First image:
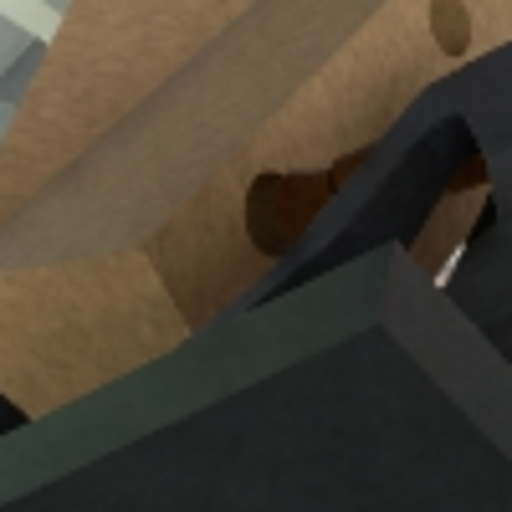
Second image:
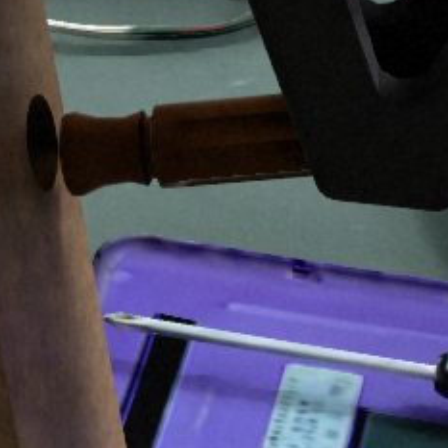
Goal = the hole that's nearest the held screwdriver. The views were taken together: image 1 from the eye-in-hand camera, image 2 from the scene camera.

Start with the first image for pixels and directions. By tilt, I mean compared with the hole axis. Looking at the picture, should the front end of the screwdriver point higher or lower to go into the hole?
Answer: higher
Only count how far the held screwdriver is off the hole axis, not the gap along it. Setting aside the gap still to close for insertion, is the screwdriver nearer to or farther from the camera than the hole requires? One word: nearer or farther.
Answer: farther
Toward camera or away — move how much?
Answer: 1.6 mm toward the camera.
